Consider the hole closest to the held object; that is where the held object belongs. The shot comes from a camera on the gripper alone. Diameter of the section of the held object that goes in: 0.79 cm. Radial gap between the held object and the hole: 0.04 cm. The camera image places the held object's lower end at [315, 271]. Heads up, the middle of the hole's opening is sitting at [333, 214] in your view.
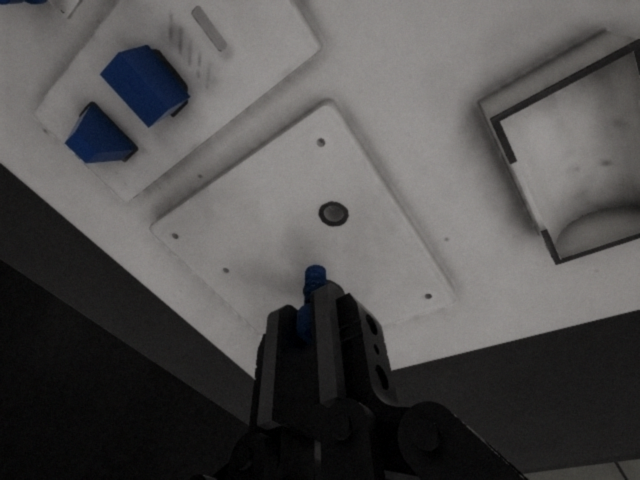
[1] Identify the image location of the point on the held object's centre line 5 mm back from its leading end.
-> [315, 281]
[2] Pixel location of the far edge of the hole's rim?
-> [331, 222]
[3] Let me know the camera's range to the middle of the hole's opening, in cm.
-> 15.3 cm
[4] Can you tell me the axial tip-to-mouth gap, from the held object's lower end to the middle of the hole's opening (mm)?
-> 29.3 mm
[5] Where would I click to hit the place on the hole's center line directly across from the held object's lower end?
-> [322, 256]
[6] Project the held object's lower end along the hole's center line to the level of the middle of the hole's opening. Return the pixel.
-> [327, 228]
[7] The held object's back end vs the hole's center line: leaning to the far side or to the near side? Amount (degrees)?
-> Far side, 1.2°
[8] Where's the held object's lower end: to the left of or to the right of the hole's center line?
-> Left
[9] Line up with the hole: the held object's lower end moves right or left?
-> Right
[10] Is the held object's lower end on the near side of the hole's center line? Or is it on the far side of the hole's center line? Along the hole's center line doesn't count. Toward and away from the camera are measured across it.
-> Far side
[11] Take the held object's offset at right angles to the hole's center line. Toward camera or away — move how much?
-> 7.8 mm toward the camera.
